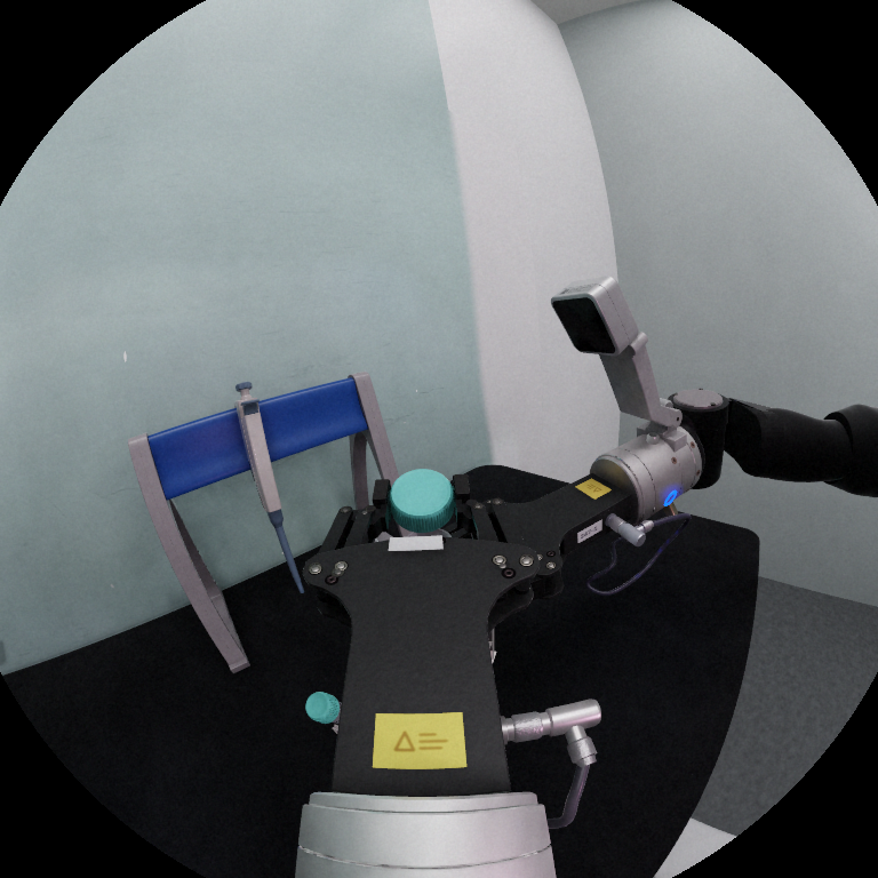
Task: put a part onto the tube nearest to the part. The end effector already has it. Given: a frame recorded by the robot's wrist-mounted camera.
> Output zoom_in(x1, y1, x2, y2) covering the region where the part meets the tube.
zoom_in(370, 470, 490, 590)
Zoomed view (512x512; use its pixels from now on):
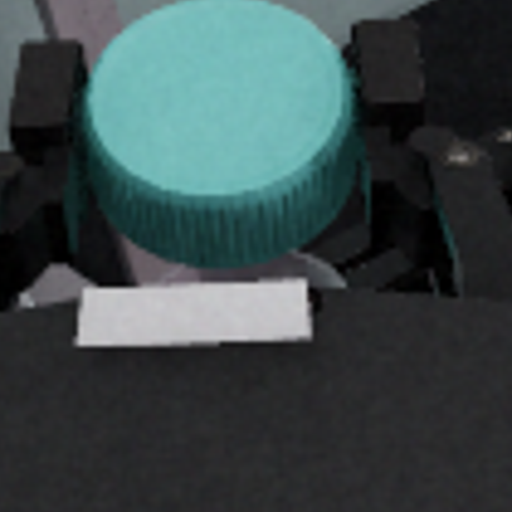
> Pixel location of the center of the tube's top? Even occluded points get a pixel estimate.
(242, 306)
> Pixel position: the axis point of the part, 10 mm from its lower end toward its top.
(218, 109)
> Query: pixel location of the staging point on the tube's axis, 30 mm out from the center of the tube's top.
(212, 107)
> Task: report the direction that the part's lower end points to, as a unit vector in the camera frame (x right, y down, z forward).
[0.03, 0.73, 0.68]
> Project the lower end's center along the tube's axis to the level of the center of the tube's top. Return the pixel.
(242, 282)
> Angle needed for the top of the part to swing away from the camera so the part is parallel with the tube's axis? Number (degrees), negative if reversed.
24
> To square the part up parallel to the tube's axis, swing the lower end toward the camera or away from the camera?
Toward
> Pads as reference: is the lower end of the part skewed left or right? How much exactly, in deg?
Right, 1°
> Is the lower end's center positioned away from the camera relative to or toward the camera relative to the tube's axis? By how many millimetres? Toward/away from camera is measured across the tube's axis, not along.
Away, 5.3 mm
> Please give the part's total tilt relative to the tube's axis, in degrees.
24°
